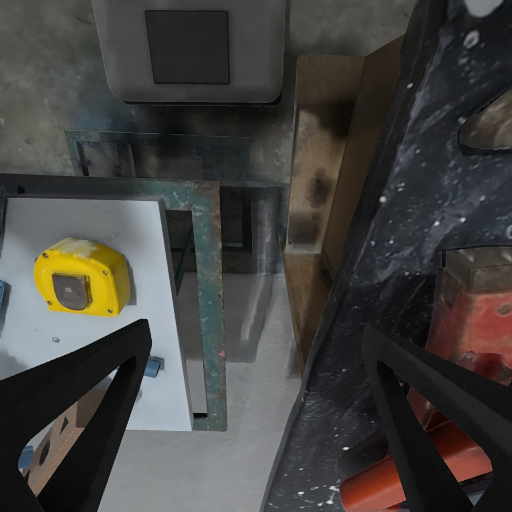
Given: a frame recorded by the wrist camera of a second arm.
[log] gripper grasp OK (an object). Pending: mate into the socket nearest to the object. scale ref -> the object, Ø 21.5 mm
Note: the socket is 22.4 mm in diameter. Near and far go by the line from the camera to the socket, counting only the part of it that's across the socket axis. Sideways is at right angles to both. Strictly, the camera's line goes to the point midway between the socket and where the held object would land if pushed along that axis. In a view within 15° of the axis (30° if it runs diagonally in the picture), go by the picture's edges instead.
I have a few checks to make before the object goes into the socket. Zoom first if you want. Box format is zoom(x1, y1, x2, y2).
zoom(0, 400, 100, 500)
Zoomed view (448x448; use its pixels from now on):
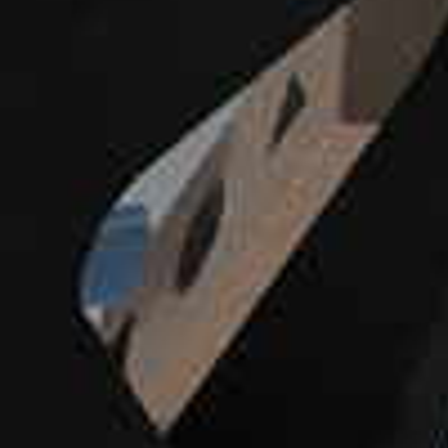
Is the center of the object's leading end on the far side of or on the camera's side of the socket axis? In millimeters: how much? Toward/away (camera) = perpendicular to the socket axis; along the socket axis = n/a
Unclear from this view: somewhere between 5.0 mm to the camera's side and 11.0 mm to the far side. A closer look or another angle would help.
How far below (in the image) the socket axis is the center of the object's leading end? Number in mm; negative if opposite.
+2.6
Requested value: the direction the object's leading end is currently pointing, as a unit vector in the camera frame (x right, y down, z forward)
[0.59, 0.29, 0.75]
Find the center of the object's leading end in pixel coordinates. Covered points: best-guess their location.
(132,250)
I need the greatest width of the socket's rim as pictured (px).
107 px
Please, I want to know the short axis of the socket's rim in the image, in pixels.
25 px
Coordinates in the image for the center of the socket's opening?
(200,237)
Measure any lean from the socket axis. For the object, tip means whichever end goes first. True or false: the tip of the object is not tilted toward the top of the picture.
False
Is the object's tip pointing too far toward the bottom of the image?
No
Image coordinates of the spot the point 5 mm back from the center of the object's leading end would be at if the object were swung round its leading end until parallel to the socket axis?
(110,251)
